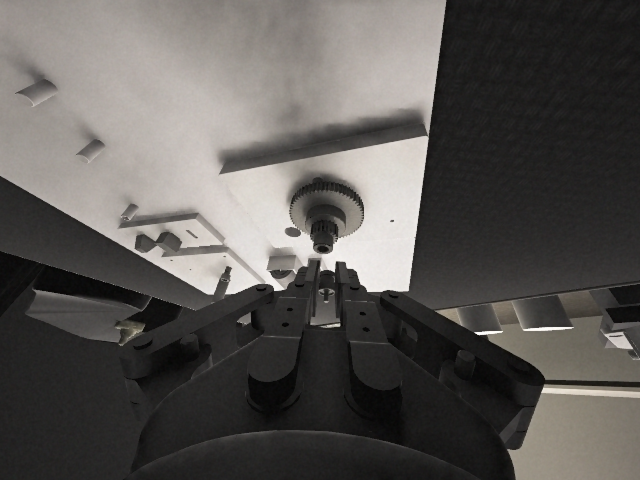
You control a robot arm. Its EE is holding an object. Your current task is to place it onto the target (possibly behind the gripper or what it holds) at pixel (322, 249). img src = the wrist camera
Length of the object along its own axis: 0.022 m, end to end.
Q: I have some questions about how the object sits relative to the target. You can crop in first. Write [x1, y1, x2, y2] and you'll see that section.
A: [280, 210, 380, 310]
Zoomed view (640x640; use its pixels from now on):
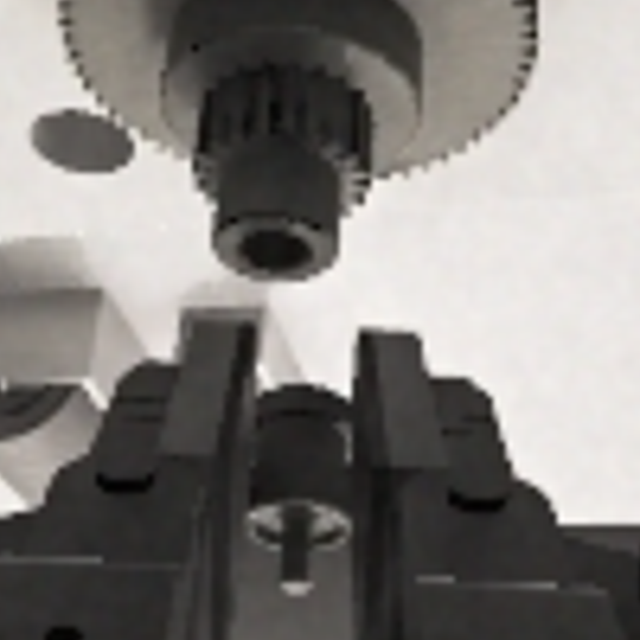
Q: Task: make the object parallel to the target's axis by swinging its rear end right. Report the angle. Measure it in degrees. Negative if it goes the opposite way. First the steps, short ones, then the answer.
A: Leading end at (303, 413)
20 mm back along its center line: (295, 573)
If it were straight, that would be at (290, 579)
The difference has a component of 4.0 px right
At about 9.2 px/mm, that's 4.0 / 9.2 = 0.4 mm
Its rear end leans asin(0.4 / 20) = 1° that way, so its leading end points left
Answer: -1
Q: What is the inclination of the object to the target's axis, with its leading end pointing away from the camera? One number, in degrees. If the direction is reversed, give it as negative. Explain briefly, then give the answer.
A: Leading end at (303, 413)
20 mm back along its center line: (295, 573)
If it were straight, that would be at (290, 579)
The difference has a component of 5.3 px toward the camera
At about 3.18 px/mm, that's 5.3 / 3.18 = 1.7 mm
Its rear end leans asin(1.7 / 20) = 5° that way, so its leading end points away from the camera
Answer: 5
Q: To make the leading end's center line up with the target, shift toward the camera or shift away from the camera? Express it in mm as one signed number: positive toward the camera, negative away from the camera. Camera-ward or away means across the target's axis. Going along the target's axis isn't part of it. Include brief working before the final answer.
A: Leading end at (303, 413), target at (274, 252)
Gap along the axis ≈ 16.1 mm
Pushed straight on, it lands at (312, 295)
Its miss has a component of 39.7 px away from the camera
Scale that way ≈ 4.31 px/mm
Offset = 39.7 / 4.31 = 9.2 mm
Answer: 9.2
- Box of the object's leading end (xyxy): [245, 382, 361, 442]
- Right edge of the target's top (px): (339, 257)
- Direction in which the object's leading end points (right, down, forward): [0.07, -0.77, 0.63]
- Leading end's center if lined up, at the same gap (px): (262, 372)
